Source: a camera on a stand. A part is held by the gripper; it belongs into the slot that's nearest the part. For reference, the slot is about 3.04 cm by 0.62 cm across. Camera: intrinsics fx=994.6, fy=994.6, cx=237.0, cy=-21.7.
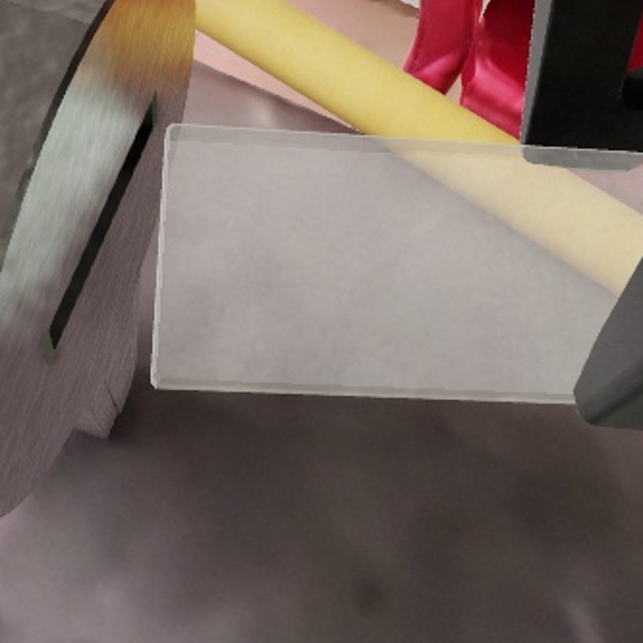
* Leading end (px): (159, 249)
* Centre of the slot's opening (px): (106, 218)
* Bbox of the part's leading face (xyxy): [150, 121, 167, 389]
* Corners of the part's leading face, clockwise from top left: (167, 121), (152, 382), (150, 389), (164, 136)
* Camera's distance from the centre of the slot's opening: 12.0 cm
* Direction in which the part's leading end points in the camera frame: [-0.99, -0.08, -0.09]
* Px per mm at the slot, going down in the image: 8.9
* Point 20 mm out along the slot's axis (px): (271, 269)
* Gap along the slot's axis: 7.1 mm
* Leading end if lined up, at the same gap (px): (163, 236)
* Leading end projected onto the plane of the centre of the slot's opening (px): (101, 230)

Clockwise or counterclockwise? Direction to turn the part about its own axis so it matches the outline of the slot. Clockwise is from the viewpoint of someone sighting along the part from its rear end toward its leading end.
Clockwise

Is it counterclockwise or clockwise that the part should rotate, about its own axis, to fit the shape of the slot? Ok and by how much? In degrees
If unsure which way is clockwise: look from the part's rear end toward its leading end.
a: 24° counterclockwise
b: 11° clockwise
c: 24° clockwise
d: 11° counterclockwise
b

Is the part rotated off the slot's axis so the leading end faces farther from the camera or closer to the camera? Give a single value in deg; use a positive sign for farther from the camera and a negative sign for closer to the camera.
-12

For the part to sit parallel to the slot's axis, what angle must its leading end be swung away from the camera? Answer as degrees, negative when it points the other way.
+12

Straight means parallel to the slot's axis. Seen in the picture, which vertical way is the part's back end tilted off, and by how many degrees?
Up, 14°

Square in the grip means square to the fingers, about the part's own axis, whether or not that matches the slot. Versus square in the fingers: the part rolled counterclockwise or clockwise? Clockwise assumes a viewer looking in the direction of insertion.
Counterclockwise

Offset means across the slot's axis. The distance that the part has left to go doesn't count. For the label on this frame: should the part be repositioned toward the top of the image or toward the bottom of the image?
Top

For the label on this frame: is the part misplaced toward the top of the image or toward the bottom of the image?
Bottom
